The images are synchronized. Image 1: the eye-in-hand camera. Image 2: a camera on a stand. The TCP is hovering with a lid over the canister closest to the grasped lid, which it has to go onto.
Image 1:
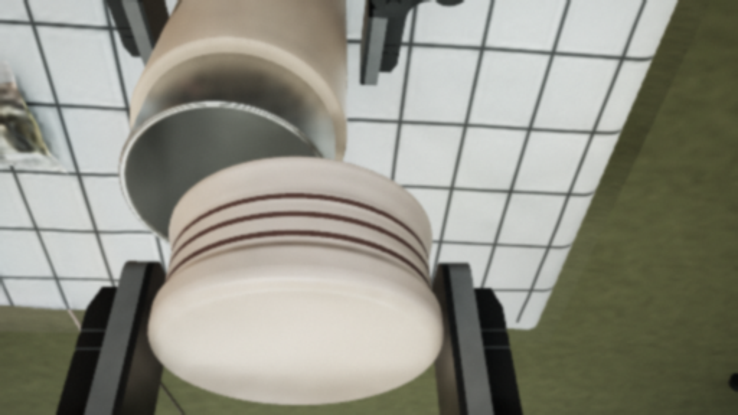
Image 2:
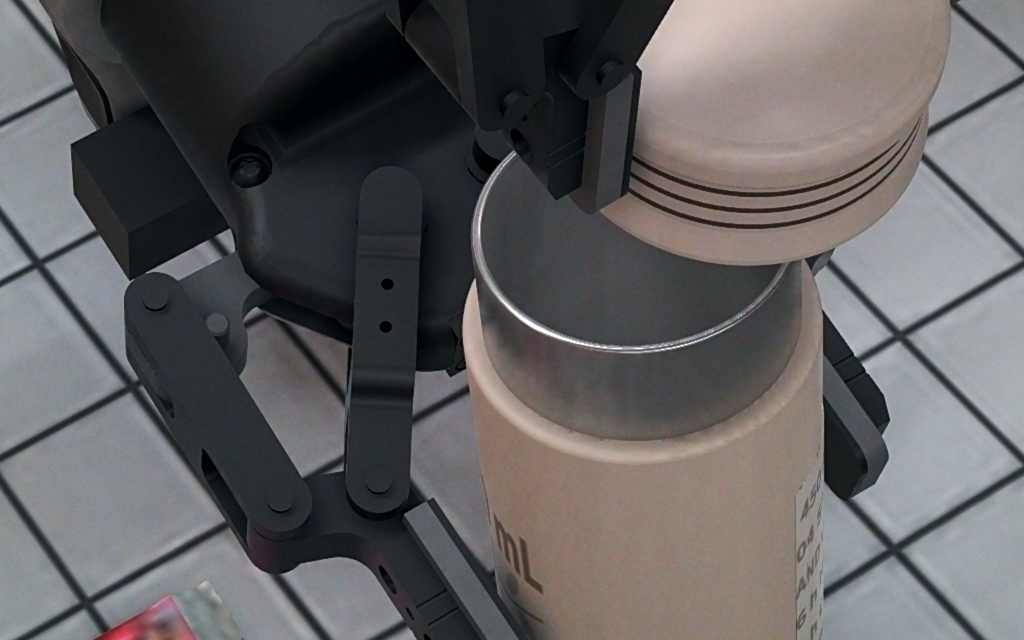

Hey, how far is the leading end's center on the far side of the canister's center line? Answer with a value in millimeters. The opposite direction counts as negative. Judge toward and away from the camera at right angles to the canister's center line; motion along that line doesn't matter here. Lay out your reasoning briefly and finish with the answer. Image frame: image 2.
Image 2: leading end at (736, 106), canister at (635, 223)
Image 1: leading end at (303, 242), canister at (228, 192)
Let g be the gap along the axis, d the offset away from image 2's camera, and s the offset to the right in image 2
s ≈ 18.1 mm
In image 2 it looks 18.6 mm out along the axis: 0.66 g + 0.75 d - 0.02 s = 18.6
In image 1 it looks 8.5 mm out along the axis: 0.67 g - 0.7 d + 0.26 s = 8.5
Solving: g = 16.7 mm, d = 10.6 mm
So: 10.6
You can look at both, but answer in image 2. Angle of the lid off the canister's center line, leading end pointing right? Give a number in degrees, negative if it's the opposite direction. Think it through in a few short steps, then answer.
Leading end at (736, 106)
20 mm back along its center line: (747, 35)
If it were straight, that would be at (733, 22)
The difference has a component of 12.7 px right
At about 6.11 px/mm, that's 12.7 / 6.11 = 2.1 mm
Its tail end leans asin(2.1 / 20) = 6° that way, so its leading end points left
So: -6
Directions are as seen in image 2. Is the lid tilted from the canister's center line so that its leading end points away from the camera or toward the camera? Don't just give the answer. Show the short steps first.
If it were straight, the lid would be seen about 43° from end-on
It's seen about 36° from end-on
Its tail end leans 43 - 36 = 7° toward the camera, so its leading end points away from the camera
So: Away
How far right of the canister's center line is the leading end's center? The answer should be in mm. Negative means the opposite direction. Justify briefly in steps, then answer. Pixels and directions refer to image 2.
Leading end at (736, 106), canister at (635, 223)
Gap along the axis ≈ 16.8 mm
Pushed straight on, it lands at (738, 173)
Its miss has a component of 105.3 px right
Scale that way ≈ 5.81 px/mm
Offset = 105.3 / 5.81 = 18.1 mm
So: 18.1
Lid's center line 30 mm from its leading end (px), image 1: (298, 354)
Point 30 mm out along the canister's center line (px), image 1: (210, 276)
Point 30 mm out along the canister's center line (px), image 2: (627, 103)
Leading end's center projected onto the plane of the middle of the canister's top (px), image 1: (306, 198)
